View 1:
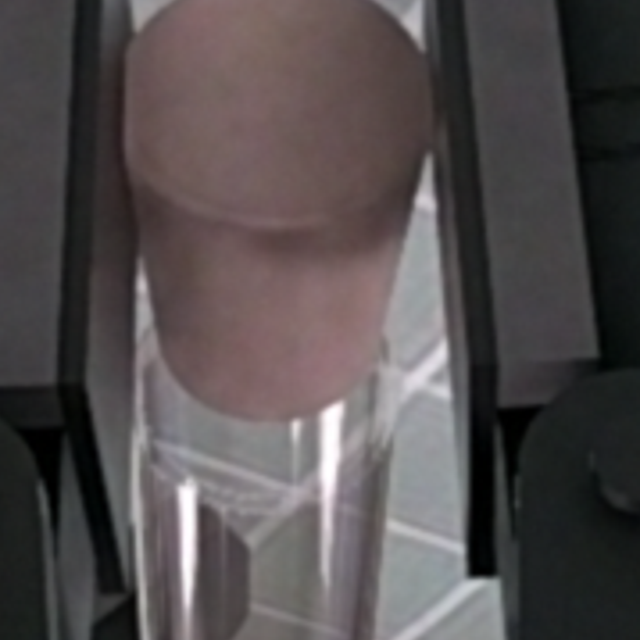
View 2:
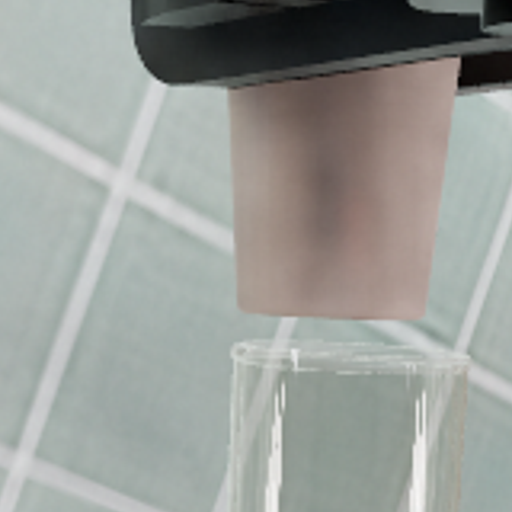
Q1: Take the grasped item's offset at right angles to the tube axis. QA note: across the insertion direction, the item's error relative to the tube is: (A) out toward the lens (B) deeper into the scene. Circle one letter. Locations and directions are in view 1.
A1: B
